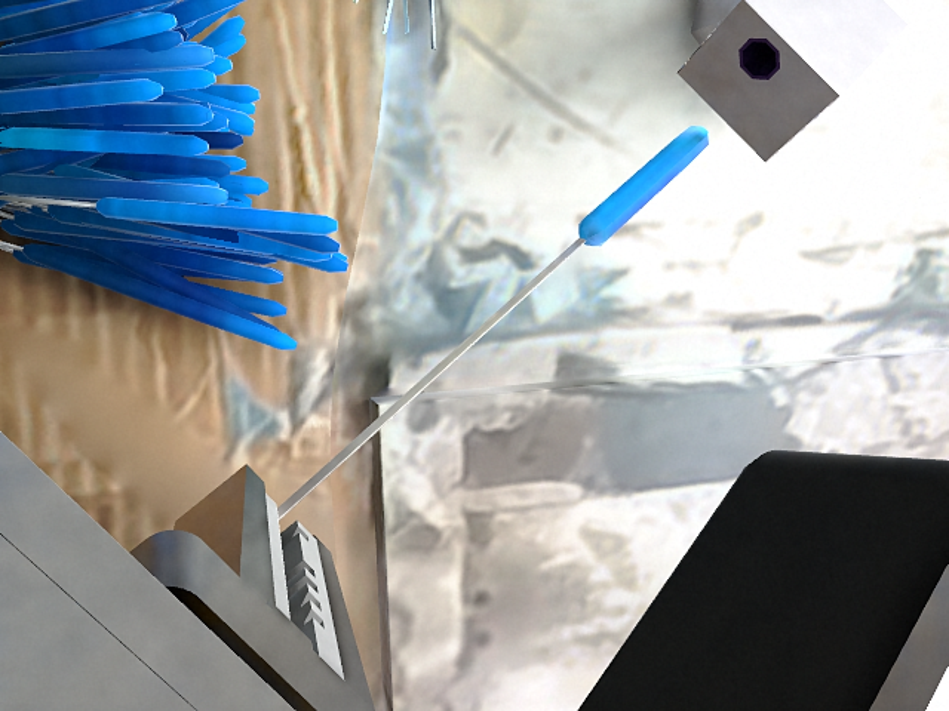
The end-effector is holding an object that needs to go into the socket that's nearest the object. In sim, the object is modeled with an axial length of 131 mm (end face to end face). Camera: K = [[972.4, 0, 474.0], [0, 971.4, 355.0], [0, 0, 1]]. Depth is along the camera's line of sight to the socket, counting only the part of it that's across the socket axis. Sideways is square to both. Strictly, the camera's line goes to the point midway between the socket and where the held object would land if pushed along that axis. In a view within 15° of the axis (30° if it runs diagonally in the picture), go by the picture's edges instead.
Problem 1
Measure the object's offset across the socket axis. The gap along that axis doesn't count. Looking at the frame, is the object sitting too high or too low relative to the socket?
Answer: Too low
